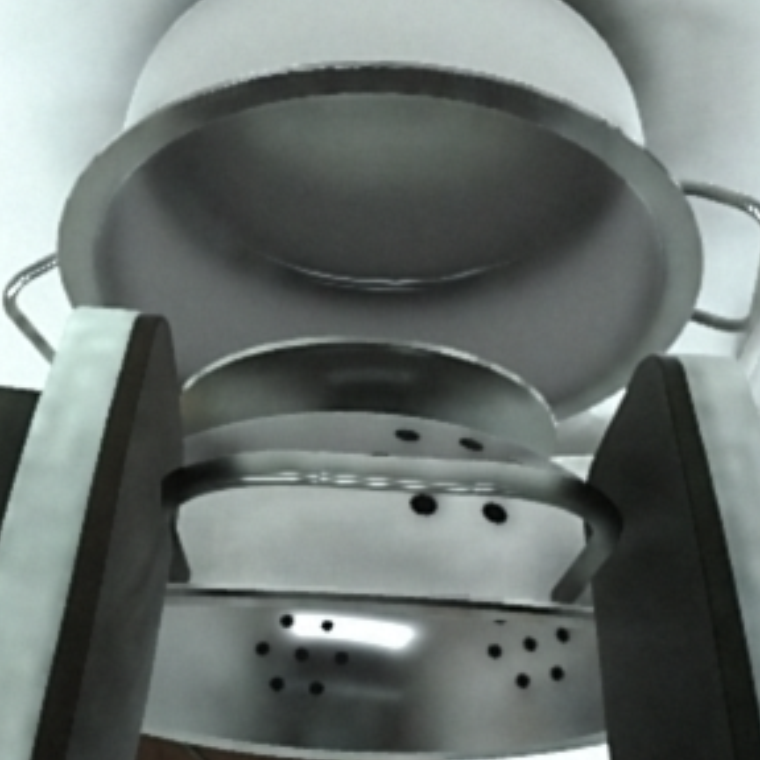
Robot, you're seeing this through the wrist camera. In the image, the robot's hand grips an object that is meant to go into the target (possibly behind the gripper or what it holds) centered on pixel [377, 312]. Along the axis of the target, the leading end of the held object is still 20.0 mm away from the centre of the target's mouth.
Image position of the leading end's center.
(363, 442)

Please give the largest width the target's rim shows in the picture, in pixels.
579 px

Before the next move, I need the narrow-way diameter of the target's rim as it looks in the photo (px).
342 px

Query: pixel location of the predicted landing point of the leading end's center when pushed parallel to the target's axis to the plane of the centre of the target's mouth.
(368, 328)

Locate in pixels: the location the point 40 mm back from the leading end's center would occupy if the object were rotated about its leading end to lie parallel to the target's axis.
(349, 711)

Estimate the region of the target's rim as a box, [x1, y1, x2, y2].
[90, 97, 669, 440]

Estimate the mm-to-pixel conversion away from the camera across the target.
3.6

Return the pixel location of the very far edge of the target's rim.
(371, 440)

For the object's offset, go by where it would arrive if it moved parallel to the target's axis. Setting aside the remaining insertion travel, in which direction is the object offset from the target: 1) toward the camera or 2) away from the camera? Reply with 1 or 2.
2

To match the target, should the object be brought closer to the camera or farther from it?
Closer
